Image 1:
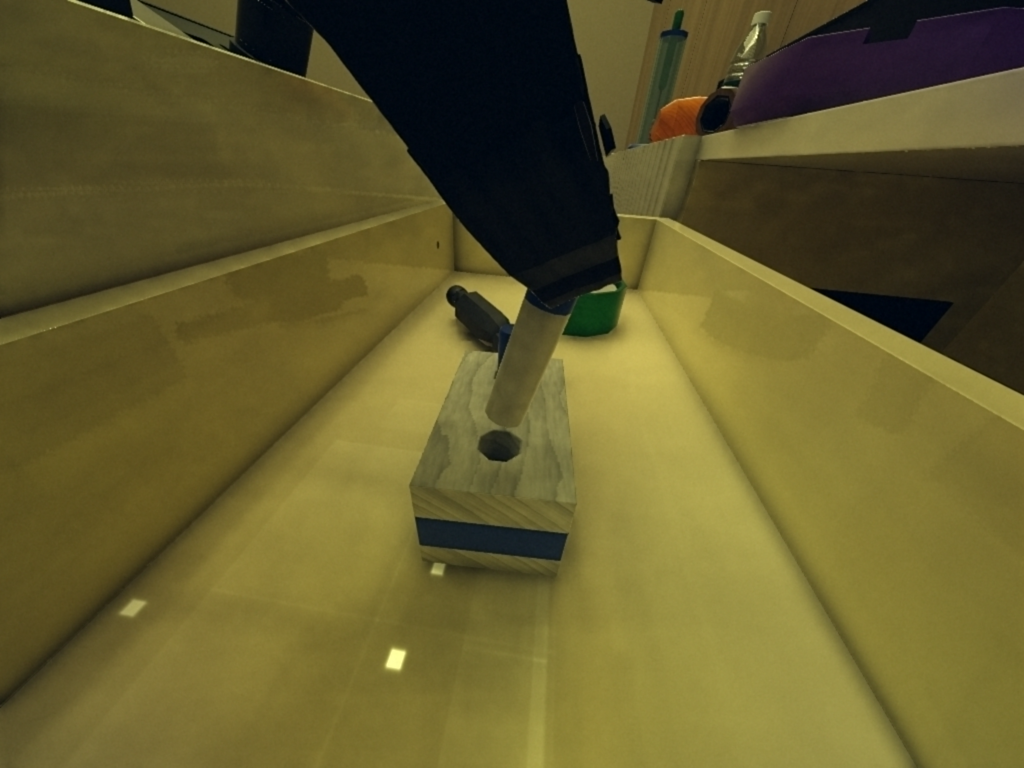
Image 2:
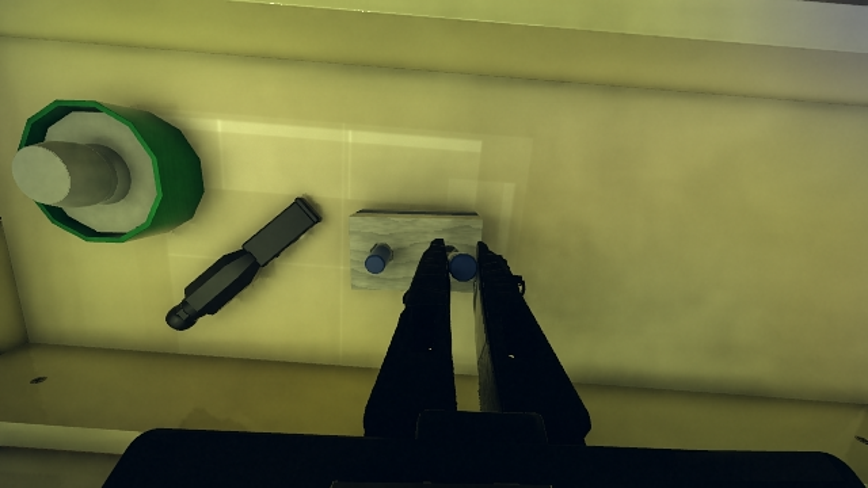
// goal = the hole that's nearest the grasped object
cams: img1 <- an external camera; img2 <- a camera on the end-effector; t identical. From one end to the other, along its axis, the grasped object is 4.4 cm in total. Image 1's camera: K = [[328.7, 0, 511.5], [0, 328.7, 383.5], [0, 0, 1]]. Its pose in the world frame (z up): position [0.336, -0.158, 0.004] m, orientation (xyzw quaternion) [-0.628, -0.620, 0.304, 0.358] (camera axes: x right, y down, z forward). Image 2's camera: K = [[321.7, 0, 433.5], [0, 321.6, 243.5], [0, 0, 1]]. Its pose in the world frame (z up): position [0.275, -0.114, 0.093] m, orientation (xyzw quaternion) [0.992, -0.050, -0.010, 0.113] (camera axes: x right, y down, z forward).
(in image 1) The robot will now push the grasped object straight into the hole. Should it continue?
Not yet. Tilt the grasped object's rear end 14.1° left, pivoting on its leading end. Move the grasped object 0.5 mm left and 2.6 mm away from the camera. Then guide it straight in.
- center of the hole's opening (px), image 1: (499, 444)
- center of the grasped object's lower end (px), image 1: (503, 414)
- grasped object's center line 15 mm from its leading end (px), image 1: (525, 359)
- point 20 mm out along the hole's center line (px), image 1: (503, 377)
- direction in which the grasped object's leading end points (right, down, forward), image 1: [-0.30, 0.79, 0.54]
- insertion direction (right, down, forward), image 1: [-0.06, 0.83, 0.56]
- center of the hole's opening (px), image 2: (449, 256)
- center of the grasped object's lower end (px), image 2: (455, 262)
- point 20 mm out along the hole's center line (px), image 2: (450, 269)
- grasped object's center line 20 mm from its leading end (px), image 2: (458, 264)
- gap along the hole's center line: 11.7 mm
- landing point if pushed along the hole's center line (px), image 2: (454, 255)
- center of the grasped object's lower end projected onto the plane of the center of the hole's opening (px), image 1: (501, 452)

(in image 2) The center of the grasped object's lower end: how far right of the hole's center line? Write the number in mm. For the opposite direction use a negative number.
2.6

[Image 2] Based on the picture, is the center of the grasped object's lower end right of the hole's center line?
yes
